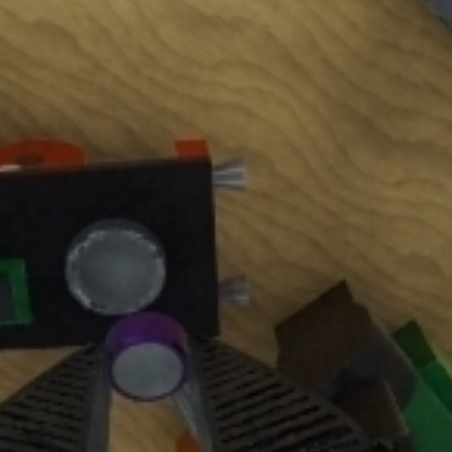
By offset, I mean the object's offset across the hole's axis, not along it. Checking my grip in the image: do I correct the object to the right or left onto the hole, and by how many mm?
Left, 6.5 mm
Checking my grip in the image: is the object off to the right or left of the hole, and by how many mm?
Right, 6.5 mm
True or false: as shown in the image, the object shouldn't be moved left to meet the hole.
False
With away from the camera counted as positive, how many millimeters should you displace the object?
-9.3 mm
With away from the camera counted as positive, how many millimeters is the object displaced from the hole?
9.3 mm
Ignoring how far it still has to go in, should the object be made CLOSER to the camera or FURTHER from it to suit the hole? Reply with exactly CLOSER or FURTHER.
CLOSER
